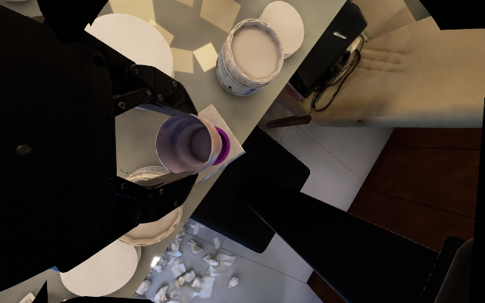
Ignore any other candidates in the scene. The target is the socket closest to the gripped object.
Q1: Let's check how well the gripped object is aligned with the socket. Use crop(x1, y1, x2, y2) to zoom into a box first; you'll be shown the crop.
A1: crop(150, 100, 250, 200)
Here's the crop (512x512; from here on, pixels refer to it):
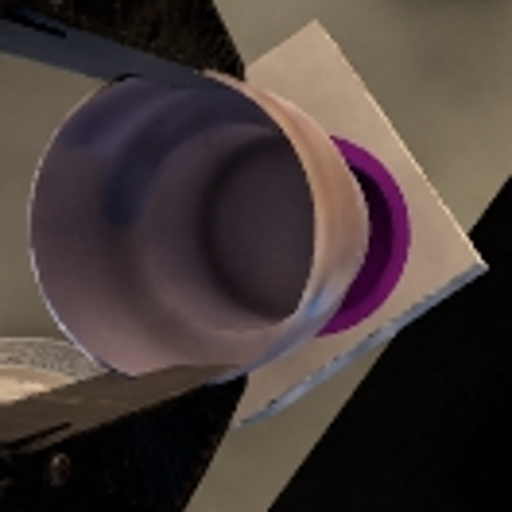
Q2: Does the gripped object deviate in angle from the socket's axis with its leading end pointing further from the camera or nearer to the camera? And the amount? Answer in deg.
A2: Nearer, 5°
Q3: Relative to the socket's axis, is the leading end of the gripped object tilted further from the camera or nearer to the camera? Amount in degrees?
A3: Nearer, 5°
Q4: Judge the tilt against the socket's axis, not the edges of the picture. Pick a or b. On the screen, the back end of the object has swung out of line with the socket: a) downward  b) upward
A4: a
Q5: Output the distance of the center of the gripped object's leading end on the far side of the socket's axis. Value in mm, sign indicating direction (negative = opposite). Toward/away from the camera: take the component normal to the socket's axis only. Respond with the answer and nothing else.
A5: 0
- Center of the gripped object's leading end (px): (285, 226)
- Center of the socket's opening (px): (308, 234)
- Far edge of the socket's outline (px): (230, 208)
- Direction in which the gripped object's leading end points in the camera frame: [0.20, -0.05, 0.98]
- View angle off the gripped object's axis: 23°
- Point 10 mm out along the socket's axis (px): (299, 231)
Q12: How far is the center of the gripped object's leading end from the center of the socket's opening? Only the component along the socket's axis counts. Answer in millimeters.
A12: Can't tell exactly at this size: roughly 2 to 28 mm. A closer look would settle it.
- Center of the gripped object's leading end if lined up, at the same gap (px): (287, 227)
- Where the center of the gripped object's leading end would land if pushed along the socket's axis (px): (307, 234)
